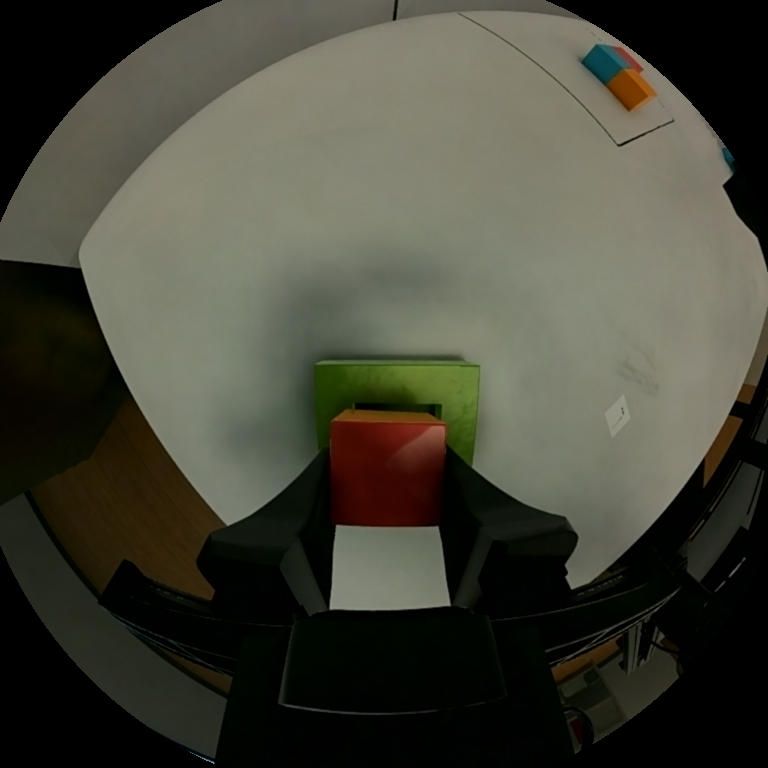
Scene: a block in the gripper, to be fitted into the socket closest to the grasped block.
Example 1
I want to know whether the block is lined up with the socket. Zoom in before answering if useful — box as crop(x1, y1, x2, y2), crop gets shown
crop(260, 340, 440, 520)
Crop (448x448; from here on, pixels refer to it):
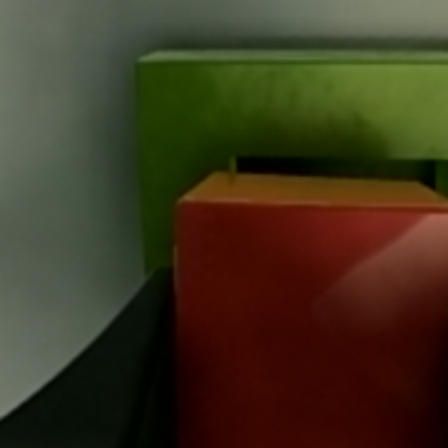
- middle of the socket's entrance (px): [340, 262]
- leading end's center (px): [313, 278]
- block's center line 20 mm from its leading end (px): [315, 305]
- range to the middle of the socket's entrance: 14.9 cm
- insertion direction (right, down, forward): [-0.02, -0.16, 0.99]
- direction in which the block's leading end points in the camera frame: [-0.01, 0.01, 1.00]
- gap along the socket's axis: 0.009 m
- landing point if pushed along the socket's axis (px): [312, 262]
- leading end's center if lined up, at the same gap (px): [343, 278]
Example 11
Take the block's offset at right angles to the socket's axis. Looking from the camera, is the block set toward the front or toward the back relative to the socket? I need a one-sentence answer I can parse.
It is set toward the front.
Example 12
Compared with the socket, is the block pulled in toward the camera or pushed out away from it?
Pulled in
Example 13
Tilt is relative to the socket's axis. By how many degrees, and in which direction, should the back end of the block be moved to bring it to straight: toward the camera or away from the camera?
9°, away from the camera
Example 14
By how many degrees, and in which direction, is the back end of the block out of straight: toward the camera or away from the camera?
9°, toward the camera
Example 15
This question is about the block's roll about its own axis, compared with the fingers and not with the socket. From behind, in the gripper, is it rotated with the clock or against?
with
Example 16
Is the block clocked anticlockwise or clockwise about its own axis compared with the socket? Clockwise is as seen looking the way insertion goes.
clockwise
